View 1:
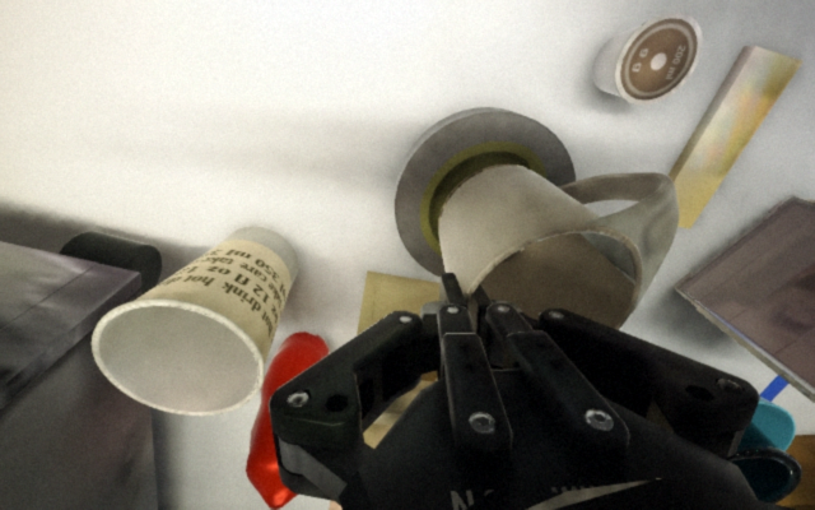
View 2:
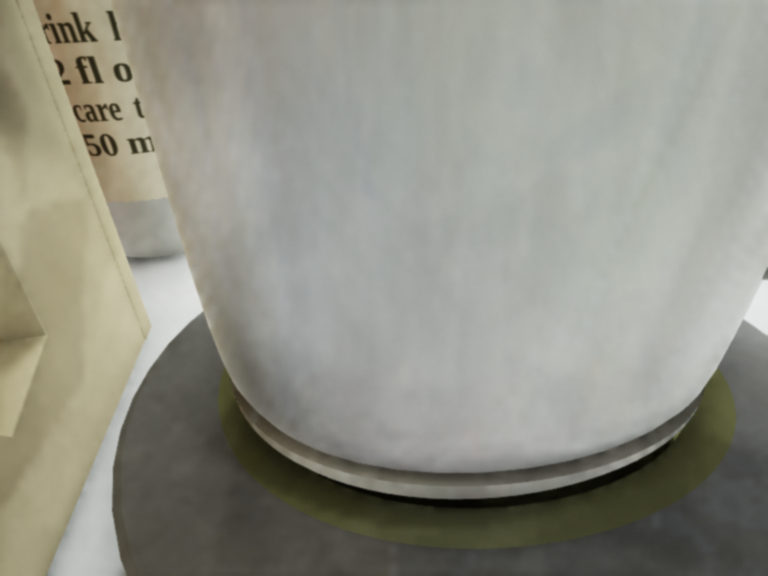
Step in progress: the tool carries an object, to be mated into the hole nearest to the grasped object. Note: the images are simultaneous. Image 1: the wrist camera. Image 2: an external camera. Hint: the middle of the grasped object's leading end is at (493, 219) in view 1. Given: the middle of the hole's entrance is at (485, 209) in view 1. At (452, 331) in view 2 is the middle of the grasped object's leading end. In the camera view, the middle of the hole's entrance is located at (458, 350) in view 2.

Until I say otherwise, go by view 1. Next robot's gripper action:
Move the object 4 mm left and 5 mm toward the top of the picture. Then push it straight in.
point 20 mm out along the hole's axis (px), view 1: (491, 220)
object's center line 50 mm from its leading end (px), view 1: (515, 254)
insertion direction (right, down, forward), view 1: [-0.03, -0.49, 0.87]
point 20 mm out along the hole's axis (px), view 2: (462, 267)
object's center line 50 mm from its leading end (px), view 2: (456, 35)
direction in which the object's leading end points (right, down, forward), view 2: [0.07, 0.86, 0.51]
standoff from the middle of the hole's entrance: 9 mm
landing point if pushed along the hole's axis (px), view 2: (450, 368)
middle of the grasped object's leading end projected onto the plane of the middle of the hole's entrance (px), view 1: (490, 215)
